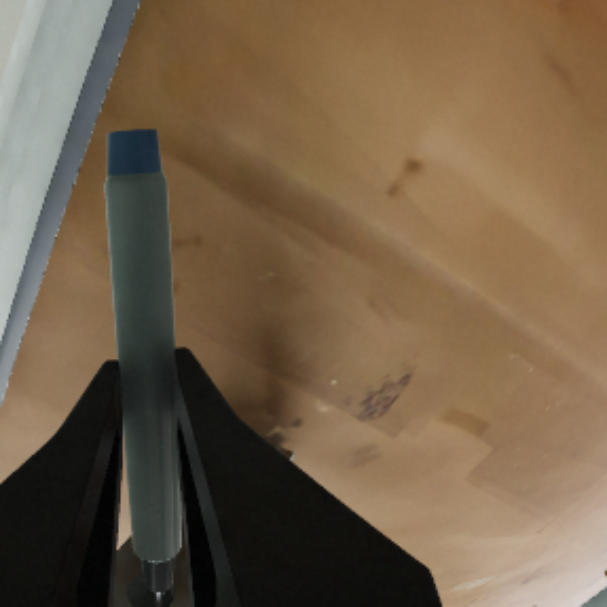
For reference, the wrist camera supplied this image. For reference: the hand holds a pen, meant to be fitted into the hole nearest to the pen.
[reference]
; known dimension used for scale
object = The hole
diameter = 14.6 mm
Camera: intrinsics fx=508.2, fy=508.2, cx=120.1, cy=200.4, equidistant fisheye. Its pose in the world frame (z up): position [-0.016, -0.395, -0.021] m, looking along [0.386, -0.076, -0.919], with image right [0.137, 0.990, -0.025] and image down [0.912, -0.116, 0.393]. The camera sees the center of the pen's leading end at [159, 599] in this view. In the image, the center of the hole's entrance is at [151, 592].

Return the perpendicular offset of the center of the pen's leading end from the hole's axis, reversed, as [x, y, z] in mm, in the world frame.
[-0.2, -2.6, -4.6]
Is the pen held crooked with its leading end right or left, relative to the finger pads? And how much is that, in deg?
Right, 1 degree
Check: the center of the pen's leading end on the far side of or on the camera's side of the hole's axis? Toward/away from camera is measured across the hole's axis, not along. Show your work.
Leading end at [159, 599], hole at [151, 592]
Gap along the axis ≈ 4.7 mm
Pushed straight in, it lands at [159, 605]
Its miss has a component of 13.0 px towards the camera
Scale that way ≈ 2.75 px/mm
Offset = 13.0 / 2.75 = 4.7 mm
Answer: Camera's side
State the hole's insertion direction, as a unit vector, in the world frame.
[1.00, -0.06, 0.00]
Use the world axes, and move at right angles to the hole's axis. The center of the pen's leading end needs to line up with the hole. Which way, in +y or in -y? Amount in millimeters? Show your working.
Move right ≈ -2.4 mm, along [0.06, 1.00, -0.05]
Move away from the camera ≈ 4.7 mm, along [0.00, -0.05, -1.00]
y: -2.4 × 1.0 + 4.7 × -0.05 = -2.6 mm
Answer: -y, 2.6 mm
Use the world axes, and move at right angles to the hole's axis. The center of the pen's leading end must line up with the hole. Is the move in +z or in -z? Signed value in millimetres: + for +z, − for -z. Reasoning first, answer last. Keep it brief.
Move right ≈ -2.4 mm, along [0.06, 1.00, -0.05]
Move away from the camera ≈ 4.7 mm, along [0.00, -0.05, -1.00]
z: -2.4 × -0.05 + 4.7 × -1.0 = -4.6 mm
Answer: -4.6
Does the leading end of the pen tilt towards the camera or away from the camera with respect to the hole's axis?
Towards
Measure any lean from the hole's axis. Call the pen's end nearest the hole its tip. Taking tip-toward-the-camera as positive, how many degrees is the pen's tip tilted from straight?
19 degrees
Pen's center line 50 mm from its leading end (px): [153, 473]
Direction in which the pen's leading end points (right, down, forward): [0.07, 1.00, 0.07]
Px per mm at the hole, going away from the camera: 2.7
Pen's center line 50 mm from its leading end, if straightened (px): [154, 521]
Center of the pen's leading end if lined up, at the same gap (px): [150, 587]
